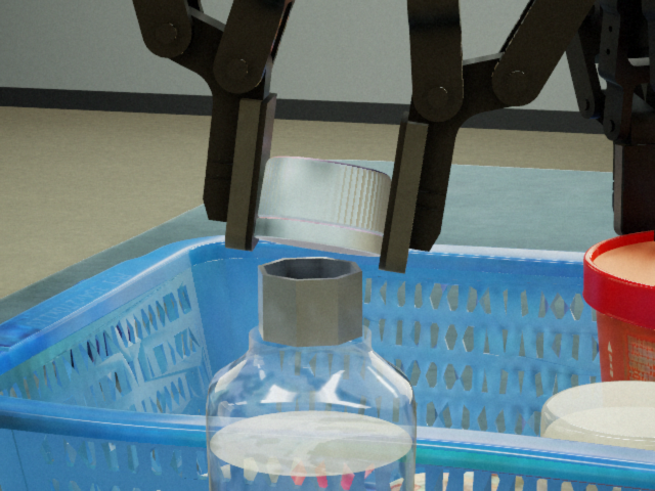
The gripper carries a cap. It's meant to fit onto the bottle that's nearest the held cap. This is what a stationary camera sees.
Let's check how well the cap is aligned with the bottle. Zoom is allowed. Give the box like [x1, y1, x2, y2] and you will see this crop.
[220, 150, 440, 370]
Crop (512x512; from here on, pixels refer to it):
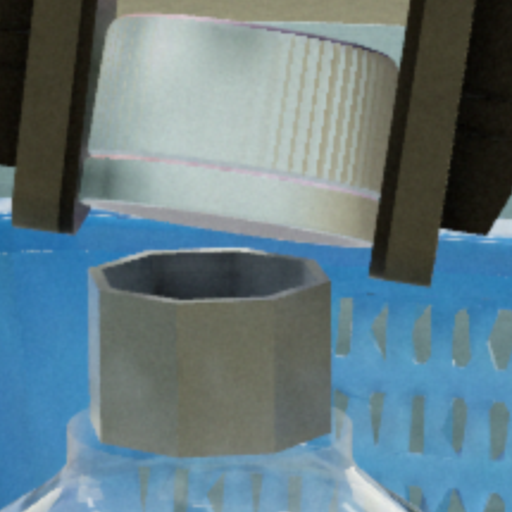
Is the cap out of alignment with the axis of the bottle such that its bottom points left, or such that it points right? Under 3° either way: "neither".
left
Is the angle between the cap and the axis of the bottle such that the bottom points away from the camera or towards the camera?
towards
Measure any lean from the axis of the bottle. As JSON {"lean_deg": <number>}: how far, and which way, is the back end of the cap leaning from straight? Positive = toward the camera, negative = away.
{"lean_deg": -16}
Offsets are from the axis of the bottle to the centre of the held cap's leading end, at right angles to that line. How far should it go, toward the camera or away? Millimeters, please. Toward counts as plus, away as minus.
-6 mm
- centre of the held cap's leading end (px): (227, 224)
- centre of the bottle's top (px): (208, 274)
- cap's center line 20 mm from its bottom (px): (255, 39)
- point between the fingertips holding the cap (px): (235, 182)
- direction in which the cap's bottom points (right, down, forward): [-0.15, 0.99, -0.06]
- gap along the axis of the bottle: 7 mm
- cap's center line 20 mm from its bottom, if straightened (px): (225, 39)
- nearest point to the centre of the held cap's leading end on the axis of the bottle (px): (207, 213)
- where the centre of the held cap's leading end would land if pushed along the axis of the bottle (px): (227, 286)
